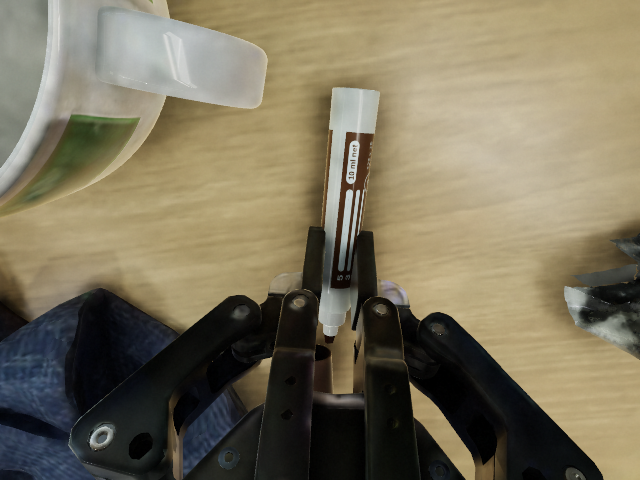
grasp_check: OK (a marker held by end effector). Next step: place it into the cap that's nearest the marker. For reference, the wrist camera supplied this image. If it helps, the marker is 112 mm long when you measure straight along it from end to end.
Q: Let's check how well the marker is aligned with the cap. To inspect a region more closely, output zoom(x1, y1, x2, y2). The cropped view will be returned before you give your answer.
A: zoom(280, 270, 380, 370)
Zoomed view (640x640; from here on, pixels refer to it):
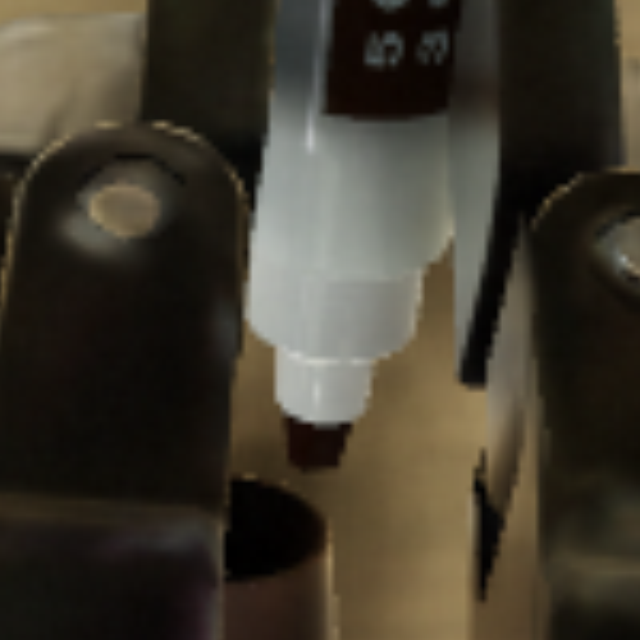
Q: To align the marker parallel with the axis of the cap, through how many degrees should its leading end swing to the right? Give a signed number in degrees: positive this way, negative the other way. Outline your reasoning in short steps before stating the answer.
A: Leading end at [317, 475]
30 mm back along its center line: [357, 104]
If it were straight, that would be at [333, 95]
The difference has a component of 24.0 px to the right
At about 14.27 px/mm, that's 24.0 / 14.27 = 1.7 mm
Its back end leans asin(1.7 / 30) = 3° that way, so its leading end points to the left
Answer: 3
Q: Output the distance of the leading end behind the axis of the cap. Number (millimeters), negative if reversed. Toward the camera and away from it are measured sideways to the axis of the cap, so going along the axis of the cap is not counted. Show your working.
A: Leading end at [317, 475], cap at [227, 527]
Gap along the axis ≈ 4.8 mm
Pushed straight in, it lands at [314, 532]
Its miss has a component of 1.3 px toward the viewer
Scale that way ≈ 7.38 px/mm
Offset = 1.3 / 7.38 = 0.2 mm
Answer: -0.2
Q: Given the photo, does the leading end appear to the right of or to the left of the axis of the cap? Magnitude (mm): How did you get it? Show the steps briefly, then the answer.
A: Leading end at [317, 475], cap at [227, 527]
Gap along the axis ≈ 4.8 mm
Pushed straight in, it lands at [314, 532]
Its miss has a component of 87.3 px to the right
Scale that way ≈ 13.48 px/mm
Offset = 87.3 / 13.48 = 6.5 mm
Answer: right, 6.5 mm
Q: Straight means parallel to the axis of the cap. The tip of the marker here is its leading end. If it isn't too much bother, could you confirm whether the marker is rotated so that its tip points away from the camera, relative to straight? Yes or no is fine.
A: Yes
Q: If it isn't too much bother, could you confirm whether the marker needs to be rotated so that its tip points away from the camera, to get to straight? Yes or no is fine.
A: No
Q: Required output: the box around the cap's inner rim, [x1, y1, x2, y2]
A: [133, 478, 321, 580]
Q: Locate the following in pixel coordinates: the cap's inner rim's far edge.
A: [230, 477]
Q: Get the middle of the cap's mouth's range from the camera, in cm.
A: 19.3 cm
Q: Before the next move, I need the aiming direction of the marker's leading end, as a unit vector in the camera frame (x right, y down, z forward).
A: [-0.09, 0.95, 0.31]
